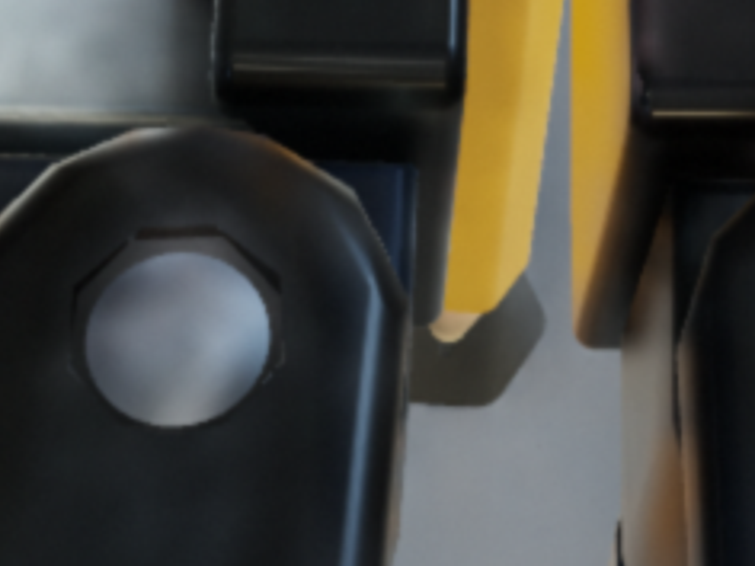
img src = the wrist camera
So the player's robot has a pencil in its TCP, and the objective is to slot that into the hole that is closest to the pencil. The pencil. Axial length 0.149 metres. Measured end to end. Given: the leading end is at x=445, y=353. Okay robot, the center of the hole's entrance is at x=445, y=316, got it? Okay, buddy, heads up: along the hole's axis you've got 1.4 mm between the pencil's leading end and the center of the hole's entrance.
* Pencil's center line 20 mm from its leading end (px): x=463, y=175
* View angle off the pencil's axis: 27.5°
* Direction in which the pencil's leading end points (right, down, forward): [-0.13, 0.63, 0.77]
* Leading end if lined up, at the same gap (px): x=446, y=306
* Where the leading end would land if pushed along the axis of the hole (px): x=444, y=363
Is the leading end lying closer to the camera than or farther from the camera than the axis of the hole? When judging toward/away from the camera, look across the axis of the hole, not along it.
Closer
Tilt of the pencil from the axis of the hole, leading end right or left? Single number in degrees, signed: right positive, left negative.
0.0
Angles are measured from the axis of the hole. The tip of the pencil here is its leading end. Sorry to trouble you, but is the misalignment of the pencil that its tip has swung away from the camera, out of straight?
No
